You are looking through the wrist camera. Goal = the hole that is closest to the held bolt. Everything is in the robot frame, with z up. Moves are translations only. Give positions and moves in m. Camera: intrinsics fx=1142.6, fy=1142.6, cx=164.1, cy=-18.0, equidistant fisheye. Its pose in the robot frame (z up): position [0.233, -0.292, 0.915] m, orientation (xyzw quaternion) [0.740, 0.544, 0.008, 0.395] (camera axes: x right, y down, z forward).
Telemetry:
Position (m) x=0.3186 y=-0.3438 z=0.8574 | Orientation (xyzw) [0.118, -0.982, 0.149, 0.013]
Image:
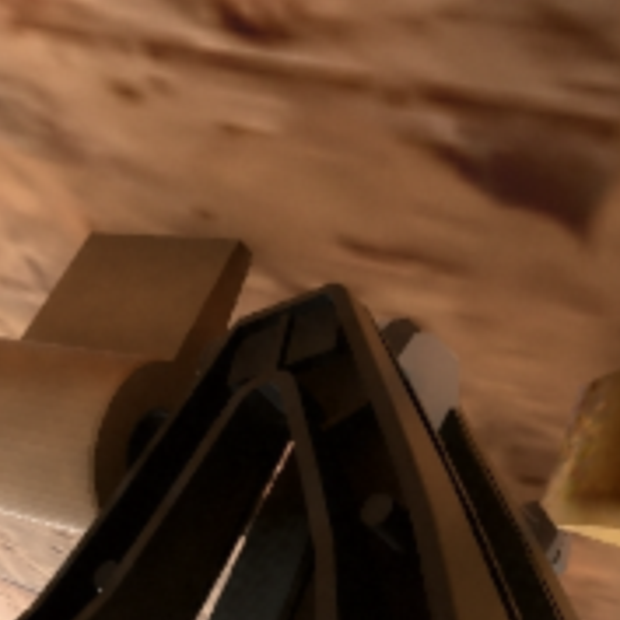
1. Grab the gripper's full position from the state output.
x=0.3186 y=-0.3438 z=0.8574

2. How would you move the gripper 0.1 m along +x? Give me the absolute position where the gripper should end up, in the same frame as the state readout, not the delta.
x=0.4186 y=-0.3438 z=0.8574

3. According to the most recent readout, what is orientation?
[0.118, -0.982, 0.149, 0.013]

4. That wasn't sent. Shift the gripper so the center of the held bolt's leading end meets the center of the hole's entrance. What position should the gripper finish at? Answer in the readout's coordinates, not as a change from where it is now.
x=0.3167 y=-0.3441 z=0.8698
